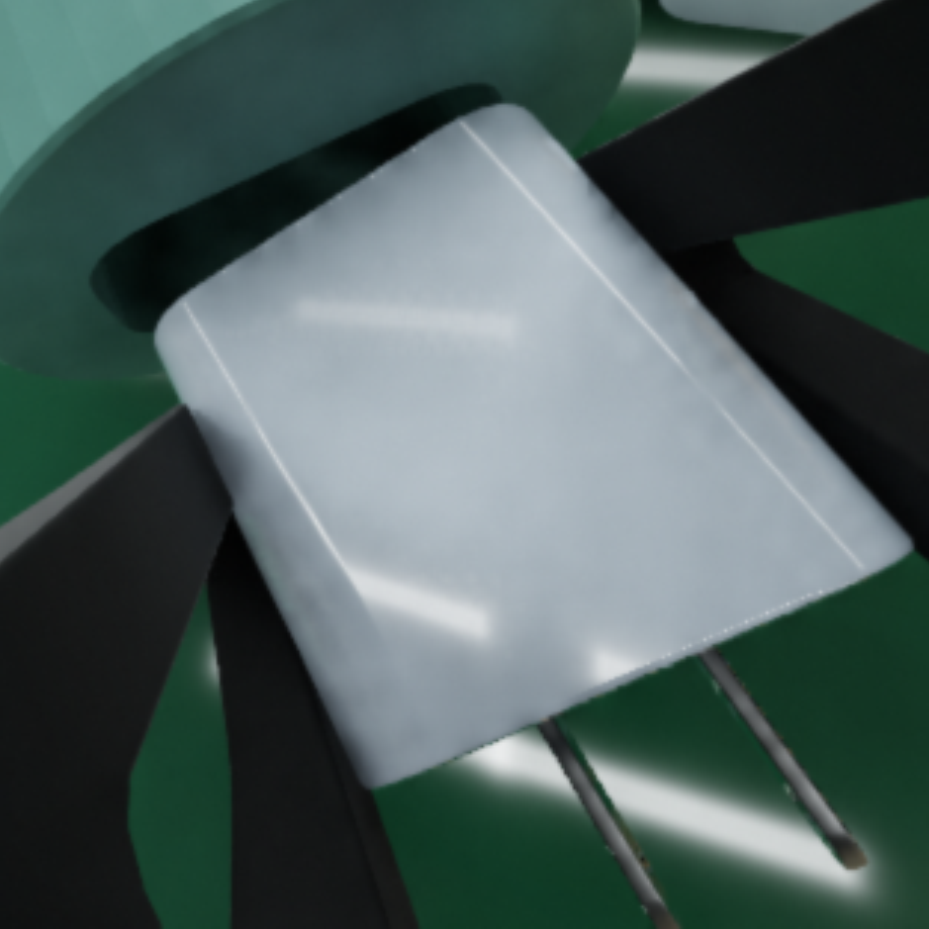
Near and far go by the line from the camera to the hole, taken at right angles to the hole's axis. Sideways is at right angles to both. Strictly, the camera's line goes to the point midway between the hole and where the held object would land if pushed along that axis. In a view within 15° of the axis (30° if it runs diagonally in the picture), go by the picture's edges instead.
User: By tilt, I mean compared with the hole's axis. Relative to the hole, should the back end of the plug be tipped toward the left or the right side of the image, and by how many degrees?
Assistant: Toward the left side, 5 degrees
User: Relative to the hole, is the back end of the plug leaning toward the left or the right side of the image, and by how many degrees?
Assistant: Toward the right side, 5 degrees
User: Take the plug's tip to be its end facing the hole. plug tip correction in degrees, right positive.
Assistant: 5
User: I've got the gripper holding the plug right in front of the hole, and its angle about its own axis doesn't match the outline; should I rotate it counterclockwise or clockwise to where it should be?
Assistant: Rotate it 11° clockwise.
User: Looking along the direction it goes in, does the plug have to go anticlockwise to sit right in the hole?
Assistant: No
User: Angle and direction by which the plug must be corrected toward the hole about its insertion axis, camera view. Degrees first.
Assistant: 11° clockwise
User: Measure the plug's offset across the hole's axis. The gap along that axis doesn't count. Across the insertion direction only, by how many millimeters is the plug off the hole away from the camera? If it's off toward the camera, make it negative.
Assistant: +1.7 mm
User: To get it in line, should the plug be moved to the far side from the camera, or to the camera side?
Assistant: To the camera side, 1.7 mm.
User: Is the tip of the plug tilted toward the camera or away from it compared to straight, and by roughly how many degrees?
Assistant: Away from the camera, 4°
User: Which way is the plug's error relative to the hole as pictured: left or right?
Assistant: Right
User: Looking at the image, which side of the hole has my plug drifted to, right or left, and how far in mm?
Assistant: Right, 3.0 mm
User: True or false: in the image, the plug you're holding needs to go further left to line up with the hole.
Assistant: True
